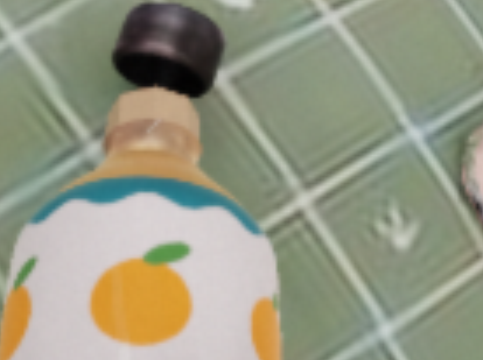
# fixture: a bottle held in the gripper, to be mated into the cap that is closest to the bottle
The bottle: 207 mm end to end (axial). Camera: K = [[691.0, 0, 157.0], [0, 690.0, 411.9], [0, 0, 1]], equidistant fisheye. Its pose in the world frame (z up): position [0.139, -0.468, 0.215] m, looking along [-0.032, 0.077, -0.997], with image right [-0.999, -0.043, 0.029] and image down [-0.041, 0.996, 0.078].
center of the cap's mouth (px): (160, 76)
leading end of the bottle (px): (153, 115)
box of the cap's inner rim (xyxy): [116, 53, 206, 97]
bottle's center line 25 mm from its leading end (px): (148, 190)
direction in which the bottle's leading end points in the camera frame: [0.05, -0.97, 0.26]
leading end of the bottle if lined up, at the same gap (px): (147, 117)
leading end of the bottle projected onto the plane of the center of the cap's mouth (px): (167, 74)

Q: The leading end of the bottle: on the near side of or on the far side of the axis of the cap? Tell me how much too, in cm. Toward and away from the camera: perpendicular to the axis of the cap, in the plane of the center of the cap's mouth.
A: Unclear from this view: probably between 1.10 cm to the near side and 0.00 cm. A closer look or another angle would help.

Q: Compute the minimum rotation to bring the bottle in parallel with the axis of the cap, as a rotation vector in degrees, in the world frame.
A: [-18, 5, -13]

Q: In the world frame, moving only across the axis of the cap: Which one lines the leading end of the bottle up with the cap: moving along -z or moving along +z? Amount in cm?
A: Hard to tell from this view: somewhere between 1.20 cm -z and 0.10 cm -z. I'd look again from closer, or from another side.

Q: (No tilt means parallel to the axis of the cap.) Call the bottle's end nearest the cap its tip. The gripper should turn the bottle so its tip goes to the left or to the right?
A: So the tip goes to the right.

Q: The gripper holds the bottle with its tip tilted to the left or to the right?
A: The tip is tilted to the left.

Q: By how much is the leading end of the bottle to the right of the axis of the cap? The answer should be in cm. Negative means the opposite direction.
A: 0.16

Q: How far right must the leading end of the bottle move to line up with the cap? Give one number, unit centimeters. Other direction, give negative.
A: -0.16

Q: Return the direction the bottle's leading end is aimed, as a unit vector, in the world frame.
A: [-0.01, -0.94, -0.33]

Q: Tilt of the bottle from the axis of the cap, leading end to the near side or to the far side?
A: far side

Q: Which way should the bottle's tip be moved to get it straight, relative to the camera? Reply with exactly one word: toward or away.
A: toward
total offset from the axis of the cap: 0.32 cm
